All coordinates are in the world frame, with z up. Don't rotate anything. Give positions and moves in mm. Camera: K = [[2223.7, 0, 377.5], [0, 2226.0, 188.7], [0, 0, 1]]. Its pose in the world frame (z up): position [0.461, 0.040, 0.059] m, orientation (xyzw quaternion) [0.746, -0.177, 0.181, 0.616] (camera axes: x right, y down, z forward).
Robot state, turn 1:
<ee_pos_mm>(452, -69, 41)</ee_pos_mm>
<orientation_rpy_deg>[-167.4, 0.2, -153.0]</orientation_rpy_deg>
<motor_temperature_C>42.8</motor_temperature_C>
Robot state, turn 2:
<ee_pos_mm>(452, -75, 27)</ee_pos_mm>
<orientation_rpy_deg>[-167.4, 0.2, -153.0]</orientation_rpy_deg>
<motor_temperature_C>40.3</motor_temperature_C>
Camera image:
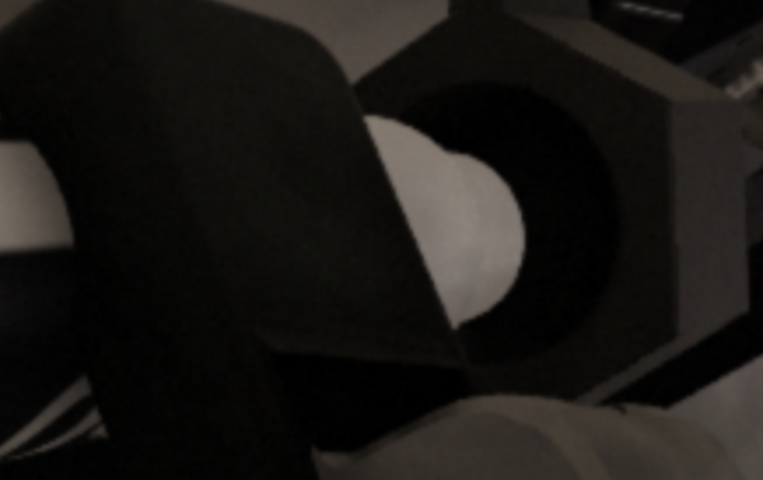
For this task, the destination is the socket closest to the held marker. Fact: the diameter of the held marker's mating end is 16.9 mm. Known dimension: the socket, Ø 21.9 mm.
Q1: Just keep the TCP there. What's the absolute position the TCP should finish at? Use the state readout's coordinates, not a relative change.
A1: (452, -75, 27)

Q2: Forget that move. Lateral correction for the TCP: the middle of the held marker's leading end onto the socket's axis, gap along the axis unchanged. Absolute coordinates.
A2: (450, -76, 25)

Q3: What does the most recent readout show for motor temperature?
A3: 40.3 C
